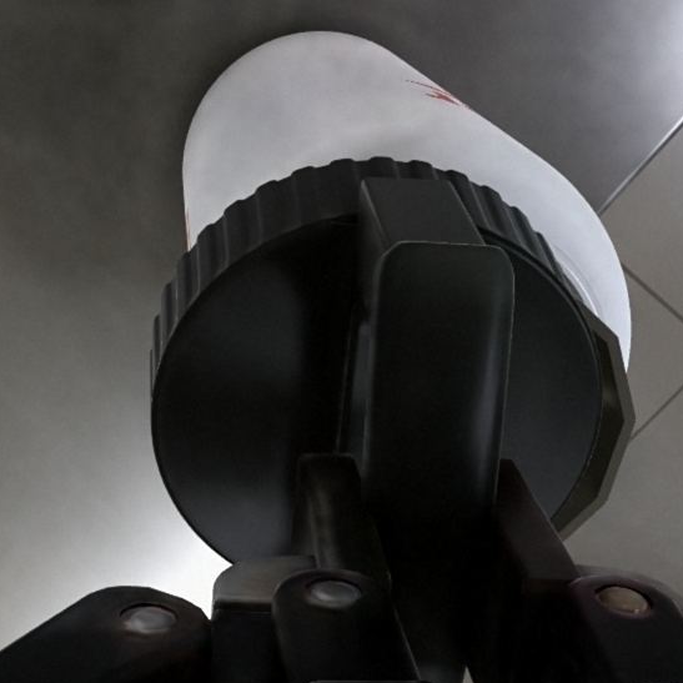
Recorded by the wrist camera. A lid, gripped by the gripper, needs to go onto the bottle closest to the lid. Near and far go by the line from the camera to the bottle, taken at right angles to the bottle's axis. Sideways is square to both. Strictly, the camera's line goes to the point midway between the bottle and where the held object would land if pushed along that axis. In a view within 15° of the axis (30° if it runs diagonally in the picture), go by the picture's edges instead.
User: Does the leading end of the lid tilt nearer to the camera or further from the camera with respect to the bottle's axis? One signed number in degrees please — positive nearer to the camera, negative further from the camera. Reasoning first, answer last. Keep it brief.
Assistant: Leading end at (360, 361)
50 mm back along its center line: (401, 536)
If it were straight, that would be at (414, 490)
The difference has a component of 37.5 px further from the camera
At about 6.82 px/mm, that's 37.5 / 6.82 = 5.5 mm
Its back end leans asin(5.5 / 50) = 6° that way, so its leading end points nearer to the camera
So: +6

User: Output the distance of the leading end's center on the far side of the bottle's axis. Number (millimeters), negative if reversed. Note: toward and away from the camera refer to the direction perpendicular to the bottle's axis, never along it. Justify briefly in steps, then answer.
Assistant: Leading end at (360, 361), bottle at (458, 434)
Gap along the axis ≈ 8.4 mm
Pushed straight on, it lands at (353, 344)
Its miss has a component of 126.4 px nearer to the camera
Scale that way ≈ 5.31 px/mm
Offset = 126.4 / 5.31 = 23.8 mm
So: -23.8
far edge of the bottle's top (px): (523, 570)
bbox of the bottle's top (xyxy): [284, 263, 633, 586]
